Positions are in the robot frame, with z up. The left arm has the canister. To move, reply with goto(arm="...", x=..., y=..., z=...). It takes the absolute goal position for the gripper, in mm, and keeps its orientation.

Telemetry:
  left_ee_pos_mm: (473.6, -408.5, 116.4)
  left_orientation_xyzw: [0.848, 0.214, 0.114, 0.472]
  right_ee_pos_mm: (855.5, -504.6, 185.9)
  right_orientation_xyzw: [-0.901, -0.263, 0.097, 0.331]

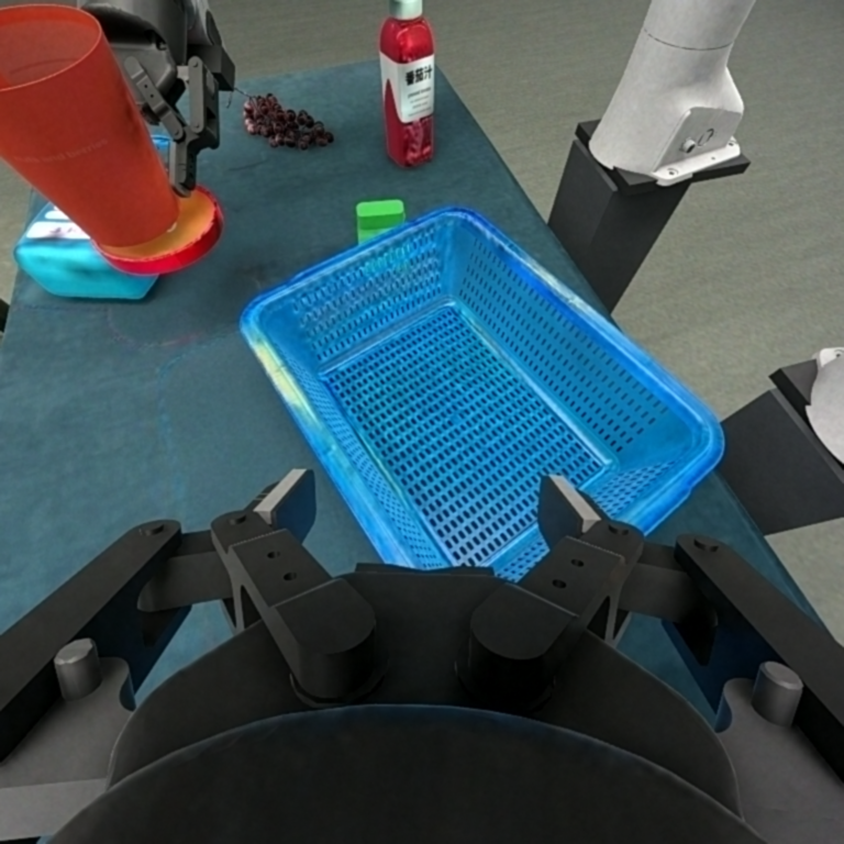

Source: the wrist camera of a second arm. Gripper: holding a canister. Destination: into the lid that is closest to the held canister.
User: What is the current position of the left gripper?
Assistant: (473.6, -408.5, 116.4)
